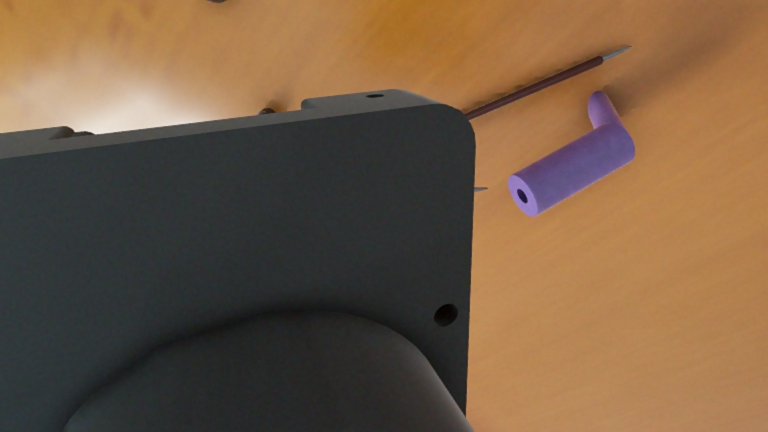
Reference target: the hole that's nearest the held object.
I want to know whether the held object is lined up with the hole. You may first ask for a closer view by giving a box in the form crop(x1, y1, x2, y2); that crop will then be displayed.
crop(470, 130, 570, 230)
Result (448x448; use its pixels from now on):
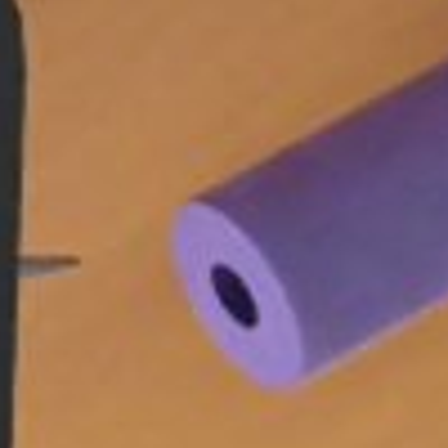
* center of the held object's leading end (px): (82, 261)
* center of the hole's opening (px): (234, 296)
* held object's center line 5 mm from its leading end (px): (26, 267)
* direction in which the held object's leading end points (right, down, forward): [0.98, -0.12, 0.19]
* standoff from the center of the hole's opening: 0.0074 m
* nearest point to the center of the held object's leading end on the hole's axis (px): (157, 339)
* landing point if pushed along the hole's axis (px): (157, 219)

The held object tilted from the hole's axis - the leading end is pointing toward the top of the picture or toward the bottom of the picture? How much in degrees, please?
down, 21°

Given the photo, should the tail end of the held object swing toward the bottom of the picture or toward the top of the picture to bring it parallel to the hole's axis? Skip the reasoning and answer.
down

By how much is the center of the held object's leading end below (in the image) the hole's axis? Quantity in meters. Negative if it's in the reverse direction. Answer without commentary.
-0.0085

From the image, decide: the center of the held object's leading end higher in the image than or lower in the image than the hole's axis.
higher

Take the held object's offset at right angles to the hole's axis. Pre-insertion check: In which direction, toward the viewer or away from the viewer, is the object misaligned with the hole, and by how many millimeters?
Away from the viewer, 5.7 mm

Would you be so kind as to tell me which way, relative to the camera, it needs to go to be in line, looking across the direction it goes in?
Toward the camera
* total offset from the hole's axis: 0.0102 m
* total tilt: 22°
